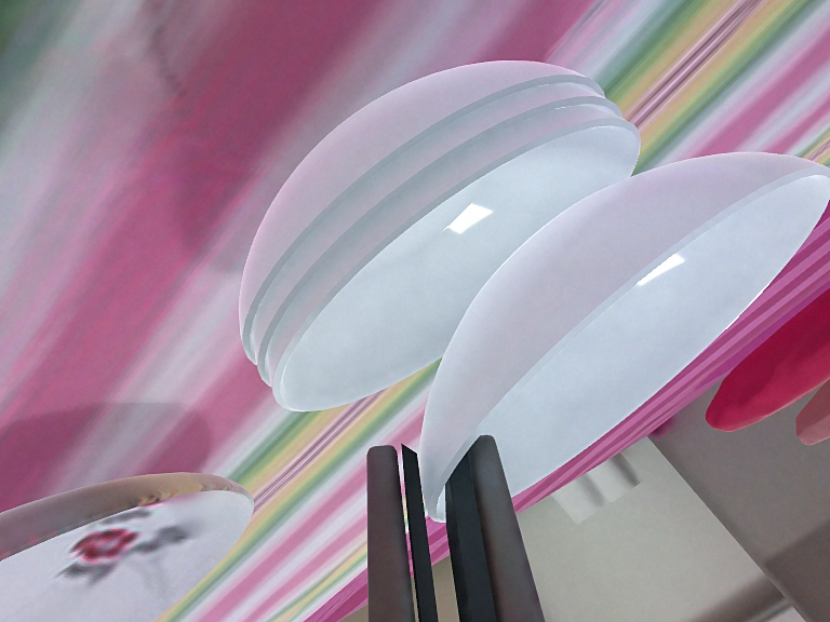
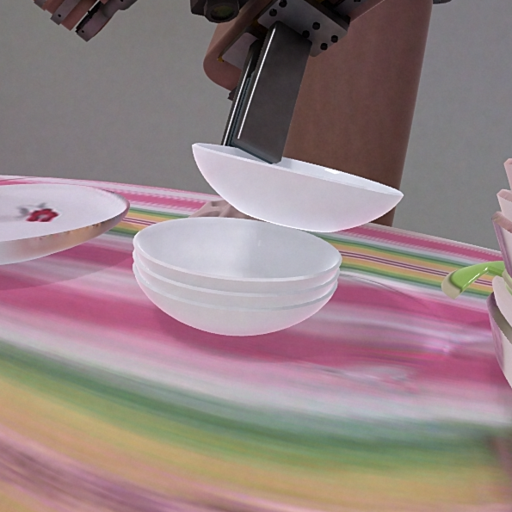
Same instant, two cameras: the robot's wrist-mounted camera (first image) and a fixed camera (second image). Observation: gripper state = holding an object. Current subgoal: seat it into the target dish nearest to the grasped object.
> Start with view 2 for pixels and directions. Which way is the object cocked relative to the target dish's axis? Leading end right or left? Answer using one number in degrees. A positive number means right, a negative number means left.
-5
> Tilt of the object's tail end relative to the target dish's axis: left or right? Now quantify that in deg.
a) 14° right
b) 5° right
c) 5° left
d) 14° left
b
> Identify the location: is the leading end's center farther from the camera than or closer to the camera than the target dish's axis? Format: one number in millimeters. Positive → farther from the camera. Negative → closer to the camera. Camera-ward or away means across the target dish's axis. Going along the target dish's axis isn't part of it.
1.6
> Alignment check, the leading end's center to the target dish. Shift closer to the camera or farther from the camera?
closer
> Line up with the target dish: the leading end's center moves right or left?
left
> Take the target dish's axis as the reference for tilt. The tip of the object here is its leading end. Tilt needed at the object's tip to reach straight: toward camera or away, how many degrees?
Away, 2°
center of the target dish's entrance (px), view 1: (464, 280)
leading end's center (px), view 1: (552, 273)
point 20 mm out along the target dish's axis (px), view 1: (531, 368)
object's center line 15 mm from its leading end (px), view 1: (614, 341)
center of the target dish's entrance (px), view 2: (238, 242)
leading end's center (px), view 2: (286, 216)
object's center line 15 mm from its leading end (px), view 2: (296, 177)
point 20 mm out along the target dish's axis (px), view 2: (244, 189)
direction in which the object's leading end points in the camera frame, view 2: [-0.25, 0.91, 0.32]
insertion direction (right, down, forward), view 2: [-0.16, 0.92, 0.36]
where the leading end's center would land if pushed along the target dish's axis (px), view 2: (282, 245)
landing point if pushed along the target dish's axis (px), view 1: (509, 220)
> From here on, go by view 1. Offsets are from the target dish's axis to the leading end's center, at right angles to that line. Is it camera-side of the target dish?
Yes.
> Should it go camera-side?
No.
